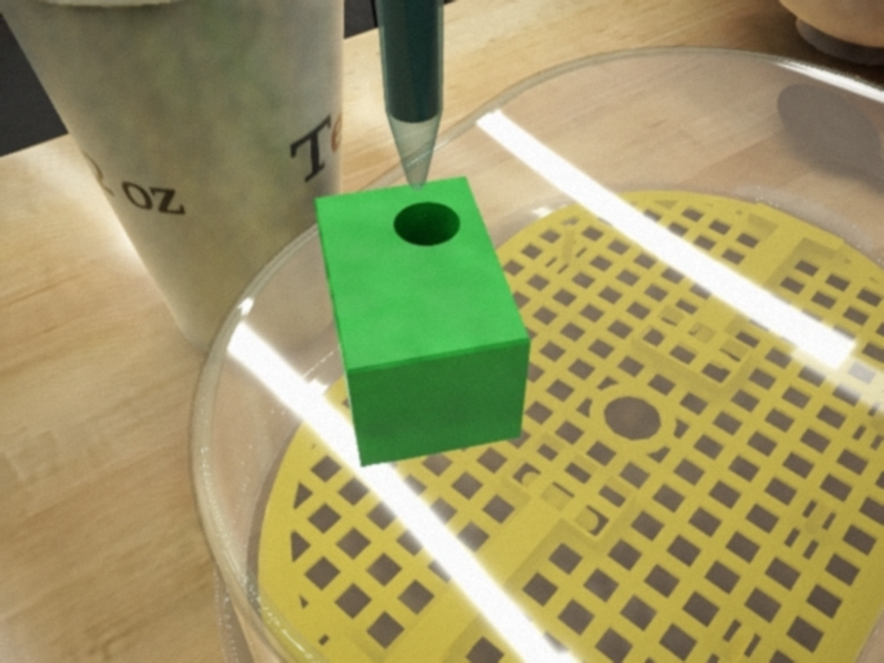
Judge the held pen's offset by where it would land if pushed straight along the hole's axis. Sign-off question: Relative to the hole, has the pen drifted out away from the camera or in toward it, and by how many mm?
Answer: Out away from the camera, 4 mm

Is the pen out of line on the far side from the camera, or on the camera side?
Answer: On the far side from the camera, 4 mm.

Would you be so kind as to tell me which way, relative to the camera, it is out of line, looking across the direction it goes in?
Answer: Away from the camera

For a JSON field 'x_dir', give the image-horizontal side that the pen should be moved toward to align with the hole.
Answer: right
